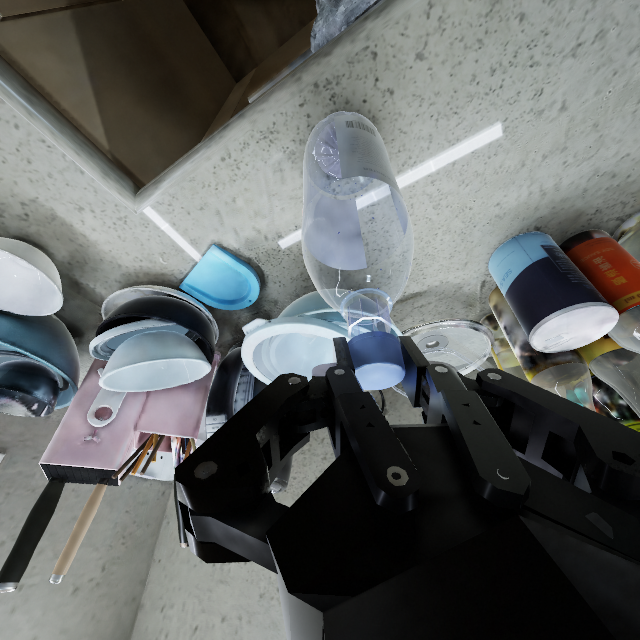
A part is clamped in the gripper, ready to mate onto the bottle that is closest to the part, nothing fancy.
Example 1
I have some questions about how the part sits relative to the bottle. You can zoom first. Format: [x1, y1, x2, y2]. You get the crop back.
[320, 300, 420, 400]
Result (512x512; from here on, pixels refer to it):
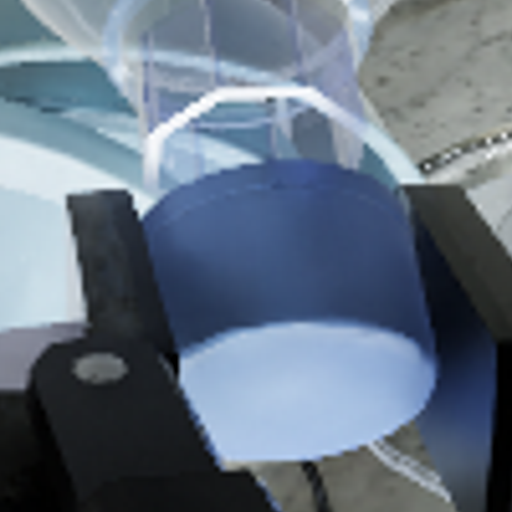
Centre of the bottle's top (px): [253, 159]
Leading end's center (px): [266, 243]
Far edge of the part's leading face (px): [277, 316]
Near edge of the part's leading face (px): [254, 160]
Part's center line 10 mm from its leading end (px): [279, 324]
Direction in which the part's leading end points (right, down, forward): [-0.02, -0.77, 0.64]
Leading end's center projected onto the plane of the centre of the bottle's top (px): [258, 190]
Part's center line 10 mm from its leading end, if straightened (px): [278, 323]

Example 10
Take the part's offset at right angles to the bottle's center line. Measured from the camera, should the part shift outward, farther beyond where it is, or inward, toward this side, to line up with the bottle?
Inward

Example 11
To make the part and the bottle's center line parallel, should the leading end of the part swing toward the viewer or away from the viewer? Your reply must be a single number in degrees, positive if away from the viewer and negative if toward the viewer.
1
